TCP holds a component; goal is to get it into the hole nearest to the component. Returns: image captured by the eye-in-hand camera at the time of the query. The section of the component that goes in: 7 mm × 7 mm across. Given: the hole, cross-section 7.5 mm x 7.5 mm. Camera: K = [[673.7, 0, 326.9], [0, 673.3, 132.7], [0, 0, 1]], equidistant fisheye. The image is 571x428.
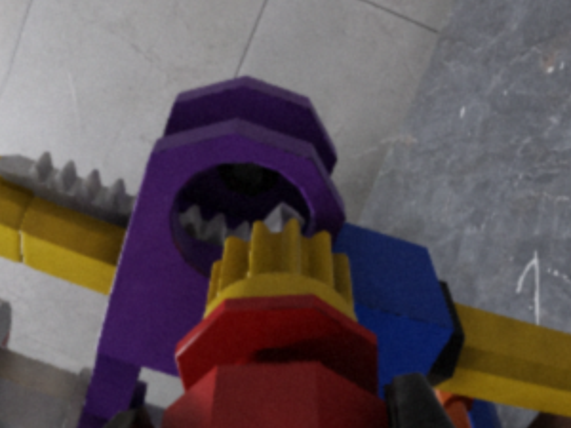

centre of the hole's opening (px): [249, 167]
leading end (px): [283, 213]
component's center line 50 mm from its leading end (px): [279, 375]
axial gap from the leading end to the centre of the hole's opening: 14 mm
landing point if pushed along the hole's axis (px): [283, 185]
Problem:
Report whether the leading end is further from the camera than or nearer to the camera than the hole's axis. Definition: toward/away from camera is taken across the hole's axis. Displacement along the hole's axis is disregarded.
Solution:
further
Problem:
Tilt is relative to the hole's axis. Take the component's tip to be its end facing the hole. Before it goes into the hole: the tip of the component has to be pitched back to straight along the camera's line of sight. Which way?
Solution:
Away from the lens
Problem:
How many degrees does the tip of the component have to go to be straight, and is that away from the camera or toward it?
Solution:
3°, away from the camera
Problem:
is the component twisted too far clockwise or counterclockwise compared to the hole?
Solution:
clockwise
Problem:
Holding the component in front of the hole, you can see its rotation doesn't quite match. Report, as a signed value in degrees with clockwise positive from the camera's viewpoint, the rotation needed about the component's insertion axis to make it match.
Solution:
-19 degrees
